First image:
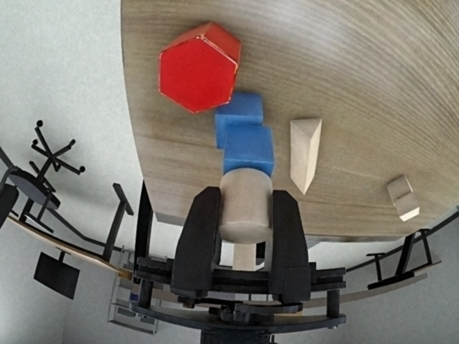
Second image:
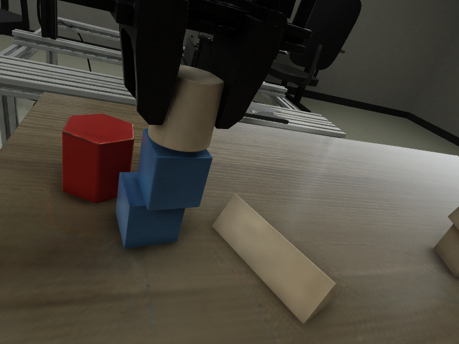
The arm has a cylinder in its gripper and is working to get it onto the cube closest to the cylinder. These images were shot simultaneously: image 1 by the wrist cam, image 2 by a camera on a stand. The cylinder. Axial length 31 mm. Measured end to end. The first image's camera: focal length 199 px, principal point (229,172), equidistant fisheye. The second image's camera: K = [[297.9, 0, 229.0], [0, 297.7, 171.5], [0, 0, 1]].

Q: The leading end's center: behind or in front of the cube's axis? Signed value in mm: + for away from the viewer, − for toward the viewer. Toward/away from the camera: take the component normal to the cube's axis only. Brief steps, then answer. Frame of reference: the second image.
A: The second image: leading end at (179,138), cube at (177,142)
The first image: leading end at (246,184), cube at (246,177)
Let g be the gap along the axis, d the offset away from the second image's camera, and s the offset to the right in the second image
s ≈ 0.7 mm
In the second image it looks 2.0 mm out along the axis: 0.9 g + 0.43 d = 2.0
In the first image it looks 3.7 mm out along the axis: 0.8 g - 0.53 d + 0.26 s = 3.7
Solving: g = 3.1 mm, d = -1.9 mm
Final answer: -1.9
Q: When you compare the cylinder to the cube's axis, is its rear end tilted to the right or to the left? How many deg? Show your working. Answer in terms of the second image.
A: Leading end at (179,138)
30 mm back along its center line: (191,74)
If it were straight, that would be at (192,75)
The difference has a component of 1.3 px to the left
At about 2.41 px/mm, that's 1.3 / 2.41 = 0.5 mm
Its rear end leans asin(0.5 / 30) = 1° that way, so its leading end points to the right
Final answer: 1 degree left
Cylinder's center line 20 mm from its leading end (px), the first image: (245,215)
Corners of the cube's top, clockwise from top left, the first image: (222,159), (275,163), (266,192), (222,189)
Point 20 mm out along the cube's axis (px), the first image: (245,209)
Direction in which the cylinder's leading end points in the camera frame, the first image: [0.08, -0.77, 0.64]
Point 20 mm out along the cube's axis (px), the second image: (185,102)
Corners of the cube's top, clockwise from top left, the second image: (142,127), (194,130), (214,157), (156,156)
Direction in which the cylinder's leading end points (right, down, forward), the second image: [-0.24, 0.86, 0.46]
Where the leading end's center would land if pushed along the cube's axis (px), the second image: (178,144)
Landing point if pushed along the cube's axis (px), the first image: (246,179)
